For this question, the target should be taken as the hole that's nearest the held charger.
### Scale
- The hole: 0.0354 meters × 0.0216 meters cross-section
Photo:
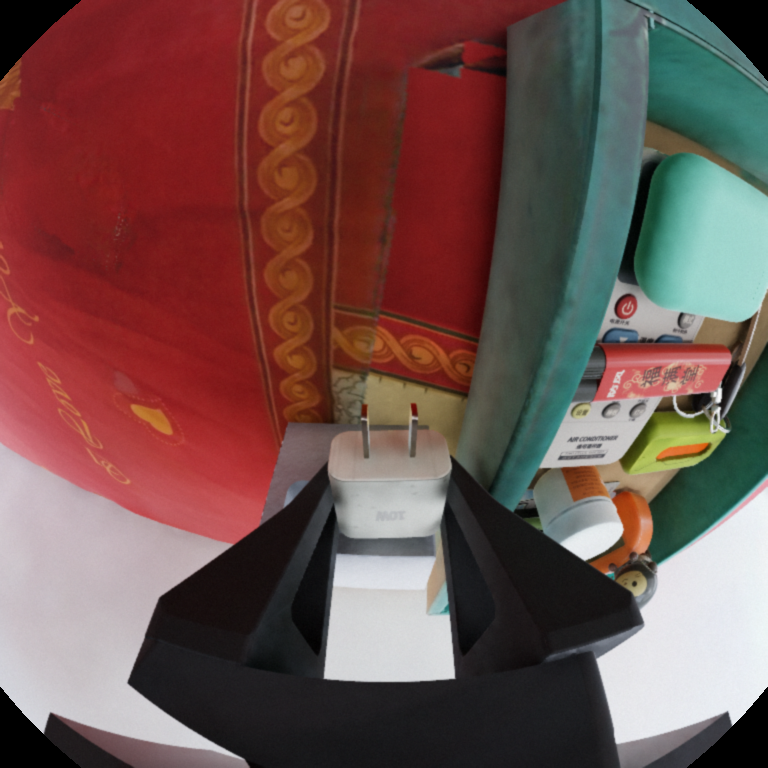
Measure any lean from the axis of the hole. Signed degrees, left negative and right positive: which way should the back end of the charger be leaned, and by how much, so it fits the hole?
-2°
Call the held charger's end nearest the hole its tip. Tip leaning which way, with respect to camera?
Toward the camera.
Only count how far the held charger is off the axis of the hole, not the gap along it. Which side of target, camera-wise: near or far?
Near.
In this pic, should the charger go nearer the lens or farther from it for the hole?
Farther
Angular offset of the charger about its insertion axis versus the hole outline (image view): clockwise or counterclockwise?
counterclockwise
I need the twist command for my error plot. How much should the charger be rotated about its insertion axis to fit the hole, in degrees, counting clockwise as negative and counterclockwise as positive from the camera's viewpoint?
-3°
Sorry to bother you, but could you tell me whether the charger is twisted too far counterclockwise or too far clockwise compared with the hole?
Counterclockwise
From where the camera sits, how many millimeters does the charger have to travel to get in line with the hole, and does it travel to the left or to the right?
20.7 mm, to the left
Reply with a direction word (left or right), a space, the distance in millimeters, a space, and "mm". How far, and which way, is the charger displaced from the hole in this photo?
right 20.7 mm
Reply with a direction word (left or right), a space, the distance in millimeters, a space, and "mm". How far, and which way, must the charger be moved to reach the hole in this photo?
left 20.7 mm
